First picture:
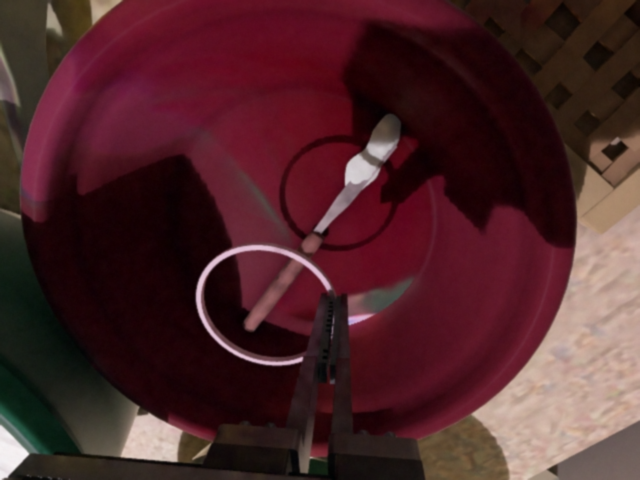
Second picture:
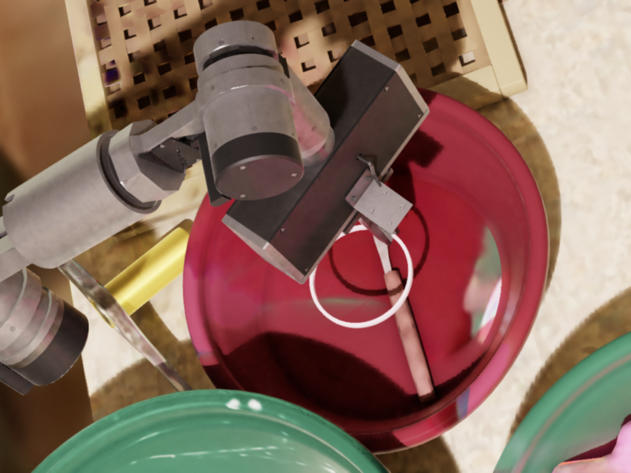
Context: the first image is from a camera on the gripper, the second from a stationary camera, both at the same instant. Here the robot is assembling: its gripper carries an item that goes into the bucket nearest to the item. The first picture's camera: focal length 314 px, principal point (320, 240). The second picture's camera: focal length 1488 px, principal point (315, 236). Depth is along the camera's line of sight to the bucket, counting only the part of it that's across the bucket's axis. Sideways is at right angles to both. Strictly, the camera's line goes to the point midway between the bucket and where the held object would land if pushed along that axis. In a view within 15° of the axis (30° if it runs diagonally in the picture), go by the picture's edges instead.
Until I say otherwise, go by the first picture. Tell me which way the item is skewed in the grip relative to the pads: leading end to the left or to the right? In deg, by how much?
Hard to tell from this view: probably between 21° left and 15° right. A closer look or another angle would help.

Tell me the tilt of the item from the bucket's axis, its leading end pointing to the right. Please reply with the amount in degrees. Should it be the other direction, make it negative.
1

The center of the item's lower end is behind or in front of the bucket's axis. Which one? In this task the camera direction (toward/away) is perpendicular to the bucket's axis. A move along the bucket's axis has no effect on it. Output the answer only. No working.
behind
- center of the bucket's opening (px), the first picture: (280, 287)
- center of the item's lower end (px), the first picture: (267, 306)
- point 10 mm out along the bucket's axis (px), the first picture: (277, 296)
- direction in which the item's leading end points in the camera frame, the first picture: [0.10, -0.40, 0.91]
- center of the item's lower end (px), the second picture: (361, 276)
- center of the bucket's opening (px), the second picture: (358, 262)
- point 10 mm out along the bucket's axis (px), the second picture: (354, 258)
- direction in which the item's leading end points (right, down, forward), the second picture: [0.33, 0.34, 0.88]
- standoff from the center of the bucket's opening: 0.004 m
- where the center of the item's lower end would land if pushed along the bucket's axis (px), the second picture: (362, 278)
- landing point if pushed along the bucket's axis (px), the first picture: (269, 303)
